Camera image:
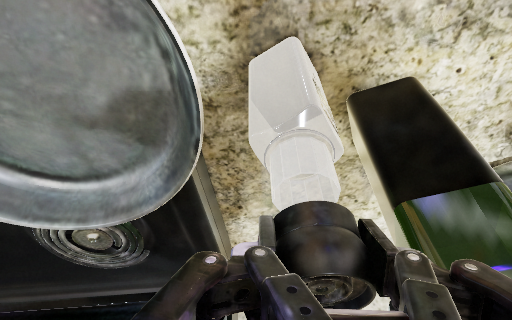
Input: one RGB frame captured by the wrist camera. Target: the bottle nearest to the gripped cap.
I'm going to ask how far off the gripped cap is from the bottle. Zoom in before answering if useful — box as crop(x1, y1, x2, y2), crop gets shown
crop(220, 90, 440, 310)
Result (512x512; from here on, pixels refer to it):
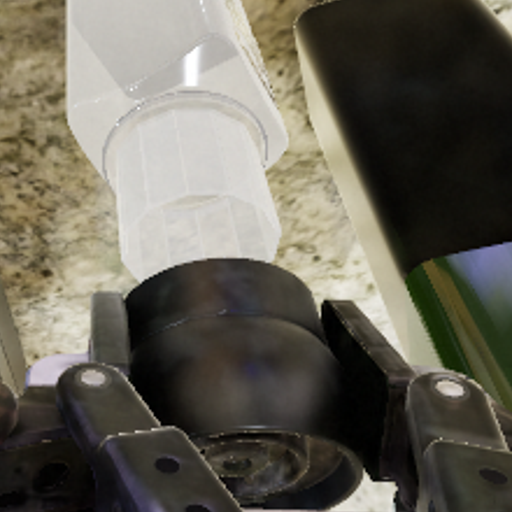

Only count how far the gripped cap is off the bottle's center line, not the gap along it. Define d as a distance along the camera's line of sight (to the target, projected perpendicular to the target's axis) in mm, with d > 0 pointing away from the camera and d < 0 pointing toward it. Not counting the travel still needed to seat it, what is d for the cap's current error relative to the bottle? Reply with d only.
2.2

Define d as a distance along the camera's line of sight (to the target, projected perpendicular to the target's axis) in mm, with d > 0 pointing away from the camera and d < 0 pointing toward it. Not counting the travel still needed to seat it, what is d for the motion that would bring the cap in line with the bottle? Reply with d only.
-2.2

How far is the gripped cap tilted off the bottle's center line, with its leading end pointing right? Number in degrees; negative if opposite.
1
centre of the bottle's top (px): [199, 246]
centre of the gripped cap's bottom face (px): [214, 320]
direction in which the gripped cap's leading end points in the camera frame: [0.00, -0.68, 0.74]
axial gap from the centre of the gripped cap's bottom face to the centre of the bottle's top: 21.5 mm
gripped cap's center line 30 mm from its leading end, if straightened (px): [235, 441]
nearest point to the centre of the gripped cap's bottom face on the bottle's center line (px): [211, 315]
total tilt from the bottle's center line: 1°
